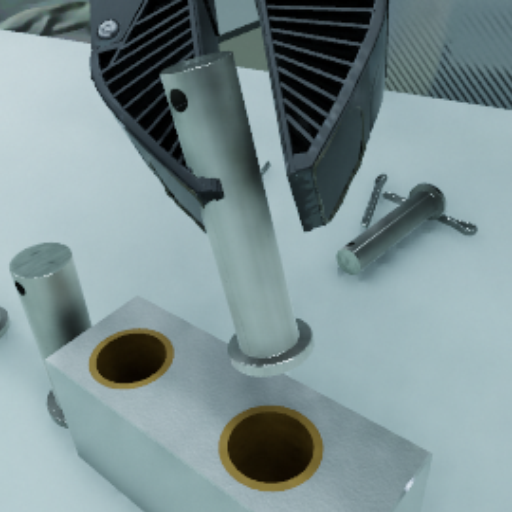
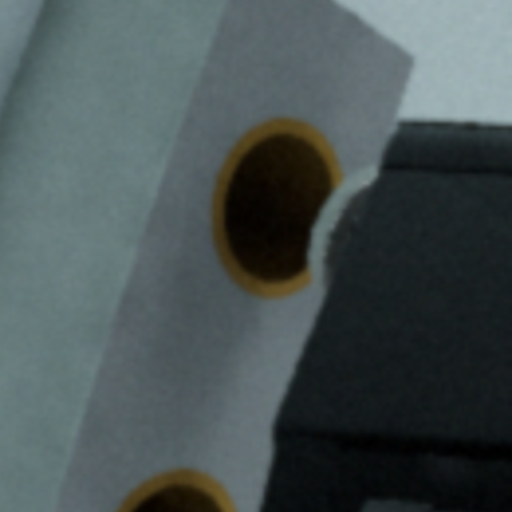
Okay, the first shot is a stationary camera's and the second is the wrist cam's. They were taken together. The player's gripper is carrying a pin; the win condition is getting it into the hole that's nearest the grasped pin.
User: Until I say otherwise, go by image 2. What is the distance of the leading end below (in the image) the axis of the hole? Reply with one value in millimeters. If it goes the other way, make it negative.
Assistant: 2.0
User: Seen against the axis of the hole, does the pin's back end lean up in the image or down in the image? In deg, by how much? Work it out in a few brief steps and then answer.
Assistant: Leading end at x=370, y=238
10 mm back along its center line: x=426, y=266
If it were straight, that would be at x=433, y=248
The difference has a component of 19.3 px down in the image
At about 8.7 px/mm, that's 19.3 / 8.7 = 2.2 mm
Its back end leans asin(2.2 / 10) = 13° that way, so its leading end points up in the image
Answer: down, 13 deg
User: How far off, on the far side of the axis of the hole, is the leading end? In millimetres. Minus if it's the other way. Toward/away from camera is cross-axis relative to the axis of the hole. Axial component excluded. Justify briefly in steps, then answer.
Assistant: Image 2: leading end at x=370, y=238, hole at x=281, y=208
Image 1: leading end at x=271, y=349, hole at x=270, y=445
Let g be the gap along the axis, d the offset away from image 2's camera, and s the offset downward in image 2
s ≈ 2.0 mm
In image 2 it looks 11.2 mm out along the axis: 0.68 g + 0.73 d - 0.01 s = 11.2
In image 1 it looks 20.6 mm out along the axis: 0.61 g - 0.72 d + 0.35 s = 20.6
Solving: g = 24.2 mm, d = -7.2 mm
Answer: -7.2
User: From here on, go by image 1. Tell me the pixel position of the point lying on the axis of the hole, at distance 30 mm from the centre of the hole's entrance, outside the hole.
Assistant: x=266, y=354
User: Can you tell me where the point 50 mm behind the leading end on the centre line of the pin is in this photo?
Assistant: x=215, y=136
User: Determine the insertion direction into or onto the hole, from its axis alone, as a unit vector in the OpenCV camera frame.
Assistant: [0.10, 0.80, 0.59]
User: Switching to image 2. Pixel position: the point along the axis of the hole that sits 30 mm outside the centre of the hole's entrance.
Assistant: x=447, y=233
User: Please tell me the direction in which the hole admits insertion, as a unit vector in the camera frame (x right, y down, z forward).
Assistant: [-0.81, -0.13, 0.57]
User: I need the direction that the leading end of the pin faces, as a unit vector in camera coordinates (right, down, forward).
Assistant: [-0.73, -0.35, 0.59]
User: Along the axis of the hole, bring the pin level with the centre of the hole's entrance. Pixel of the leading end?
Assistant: x=239, y=217
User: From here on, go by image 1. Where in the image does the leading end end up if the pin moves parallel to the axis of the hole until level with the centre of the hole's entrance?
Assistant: x=274, y=420
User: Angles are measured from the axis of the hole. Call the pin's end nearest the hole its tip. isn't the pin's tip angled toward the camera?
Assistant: yes
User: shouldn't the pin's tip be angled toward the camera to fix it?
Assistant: no
